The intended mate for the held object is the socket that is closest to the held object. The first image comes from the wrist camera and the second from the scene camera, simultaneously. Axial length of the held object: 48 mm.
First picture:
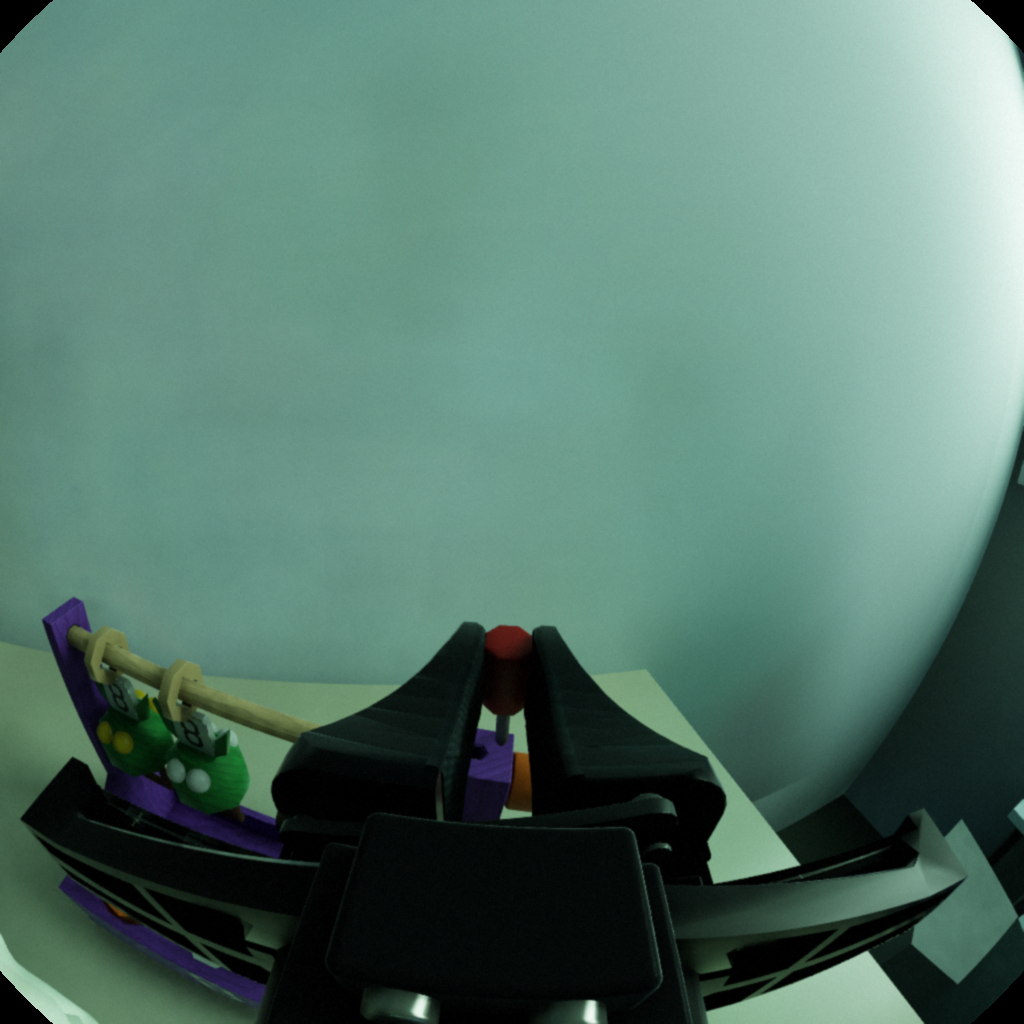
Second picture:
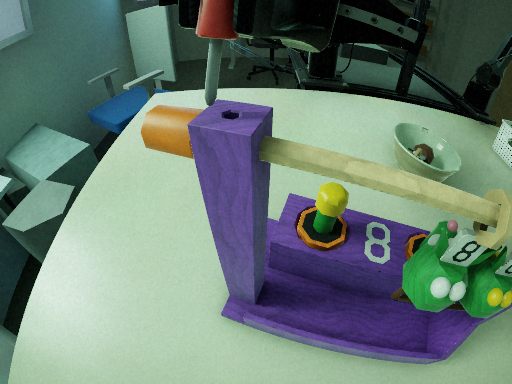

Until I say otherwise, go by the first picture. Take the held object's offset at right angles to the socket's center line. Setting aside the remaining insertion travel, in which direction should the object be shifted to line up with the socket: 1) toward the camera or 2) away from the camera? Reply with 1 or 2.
1
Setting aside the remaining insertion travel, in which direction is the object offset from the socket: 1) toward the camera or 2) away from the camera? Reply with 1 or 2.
2
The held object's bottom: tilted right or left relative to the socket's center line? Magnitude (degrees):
6° right
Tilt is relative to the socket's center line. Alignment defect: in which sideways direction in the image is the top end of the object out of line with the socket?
Left
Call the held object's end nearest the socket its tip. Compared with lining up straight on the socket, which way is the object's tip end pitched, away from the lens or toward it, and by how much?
Away from the lens, 10°
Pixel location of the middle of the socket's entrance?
(475, 751)
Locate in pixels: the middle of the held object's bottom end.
(501, 744)
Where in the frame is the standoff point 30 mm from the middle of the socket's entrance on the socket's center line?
(489, 683)
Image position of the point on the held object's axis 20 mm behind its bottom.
(503, 707)
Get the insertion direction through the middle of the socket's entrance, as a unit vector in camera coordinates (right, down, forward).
[-0.18, 0.93, 0.33]
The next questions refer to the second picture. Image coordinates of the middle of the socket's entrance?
(231, 114)
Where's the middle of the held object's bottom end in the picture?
(209, 105)
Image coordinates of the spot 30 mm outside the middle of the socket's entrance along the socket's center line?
(227, 29)
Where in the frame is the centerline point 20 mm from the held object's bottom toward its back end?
(215, 49)
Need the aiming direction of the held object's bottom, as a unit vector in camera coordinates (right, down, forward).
[-0.16, 0.77, 0.62]
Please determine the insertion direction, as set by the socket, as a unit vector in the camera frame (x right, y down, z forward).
[0.00, 0.69, 0.72]
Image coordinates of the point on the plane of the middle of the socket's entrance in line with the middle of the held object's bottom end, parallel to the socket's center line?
(210, 113)
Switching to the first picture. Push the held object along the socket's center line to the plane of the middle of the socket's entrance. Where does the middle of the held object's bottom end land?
(499, 750)
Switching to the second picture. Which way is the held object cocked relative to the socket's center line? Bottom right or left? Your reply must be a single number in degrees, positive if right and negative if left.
-10
